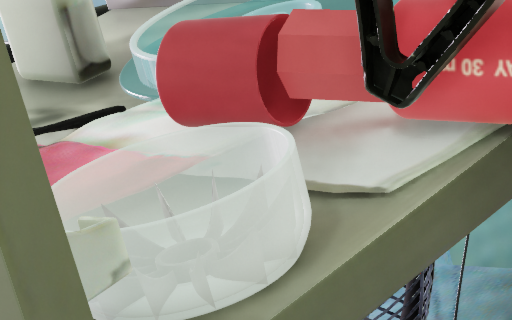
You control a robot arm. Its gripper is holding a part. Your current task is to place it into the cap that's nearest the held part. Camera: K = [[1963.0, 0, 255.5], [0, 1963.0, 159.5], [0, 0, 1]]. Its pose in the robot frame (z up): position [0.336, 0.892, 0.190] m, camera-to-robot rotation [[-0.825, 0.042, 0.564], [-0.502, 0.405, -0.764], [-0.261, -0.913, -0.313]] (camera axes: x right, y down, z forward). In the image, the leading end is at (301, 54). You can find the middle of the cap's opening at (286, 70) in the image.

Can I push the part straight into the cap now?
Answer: Not yet. Tilt the part's back end 3° toward the top of the picture, pivoting on its leading end. Move the part 4.7 mm toward the bottom of the picture and 1.8 mm toward the viewer. Then guide it straight in.

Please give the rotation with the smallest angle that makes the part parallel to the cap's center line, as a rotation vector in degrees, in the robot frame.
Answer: [0, 3, 1]

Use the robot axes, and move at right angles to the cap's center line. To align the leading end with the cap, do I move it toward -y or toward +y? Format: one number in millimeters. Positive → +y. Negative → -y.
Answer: 3.3

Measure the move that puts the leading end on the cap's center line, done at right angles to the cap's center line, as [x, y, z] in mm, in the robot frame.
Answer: [0.2, 3.3, -3.7]
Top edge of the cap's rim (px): (284, 16)
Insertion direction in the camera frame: [-0.83, 0.00, 0.55]
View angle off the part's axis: 58°
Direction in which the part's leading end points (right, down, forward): [-0.84, -0.06, 0.54]
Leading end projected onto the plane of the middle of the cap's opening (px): (288, 54)
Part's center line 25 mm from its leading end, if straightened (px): (373, 51)
